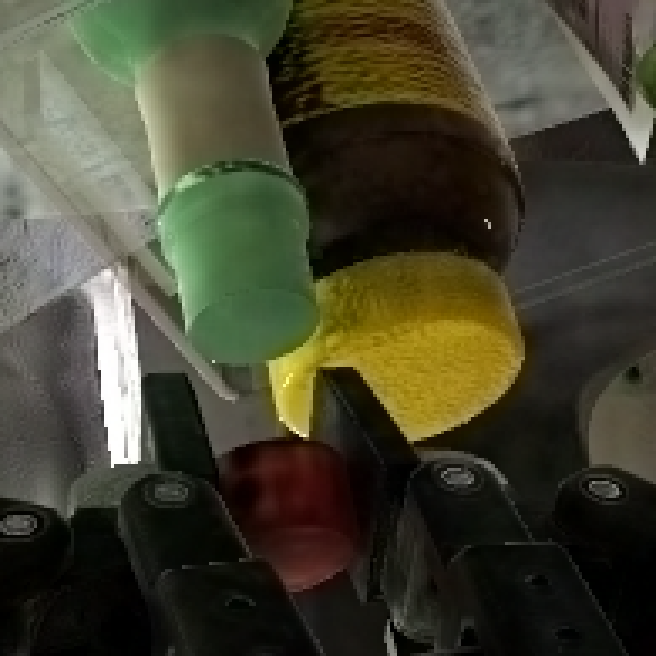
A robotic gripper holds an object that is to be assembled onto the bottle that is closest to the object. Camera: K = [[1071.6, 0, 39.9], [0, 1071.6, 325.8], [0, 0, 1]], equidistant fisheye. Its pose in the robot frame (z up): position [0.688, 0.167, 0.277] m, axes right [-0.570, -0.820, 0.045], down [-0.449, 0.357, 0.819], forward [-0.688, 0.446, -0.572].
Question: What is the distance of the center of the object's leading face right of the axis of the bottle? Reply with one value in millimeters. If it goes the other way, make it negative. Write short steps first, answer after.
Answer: Leading end at (266, 482), bottle at (254, 328)
Gap along the axis ≈ 26.6 mm
Pushed straight on, it lands at (240, 332)
Its miss has a component of 14.4 px left
Scale that way ≈ 6.25 px/mm
Offset = 14.4 / 6.25 = 2.3 mm
=> -2.3
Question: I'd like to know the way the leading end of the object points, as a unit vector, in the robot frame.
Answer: [-0.08, 0.05, -1.00]
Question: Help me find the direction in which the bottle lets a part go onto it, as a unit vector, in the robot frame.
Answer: [0.00, 0.00, -1.00]
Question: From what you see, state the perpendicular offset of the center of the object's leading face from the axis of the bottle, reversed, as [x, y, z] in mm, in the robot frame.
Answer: [-0.5, -2.3, 0.0]
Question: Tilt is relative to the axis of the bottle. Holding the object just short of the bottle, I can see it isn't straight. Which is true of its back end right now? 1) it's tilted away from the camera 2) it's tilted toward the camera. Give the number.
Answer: 2
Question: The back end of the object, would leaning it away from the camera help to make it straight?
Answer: Yes
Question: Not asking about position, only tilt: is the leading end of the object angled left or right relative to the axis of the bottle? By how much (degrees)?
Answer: left, 1°
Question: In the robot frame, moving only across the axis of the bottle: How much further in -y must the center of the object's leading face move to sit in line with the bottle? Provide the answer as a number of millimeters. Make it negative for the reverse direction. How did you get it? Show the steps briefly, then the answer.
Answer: Move right ≈ 2.3 mm, along [-0.34, -0.94, 0.00]
Move away from the camera ≈ -0.3 mm, along [-0.94, 0.34, 0.00]
y: 2.3 × -0.94 + -0.3 × 0.34 = -2.3 mm
=> 2.3
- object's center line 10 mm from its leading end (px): (277, 541)
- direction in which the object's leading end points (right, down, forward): [-0.04, -0.76, 0.64]
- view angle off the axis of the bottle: 57°
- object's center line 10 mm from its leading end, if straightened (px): (276, 544)
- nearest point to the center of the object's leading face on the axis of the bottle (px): (281, 478)
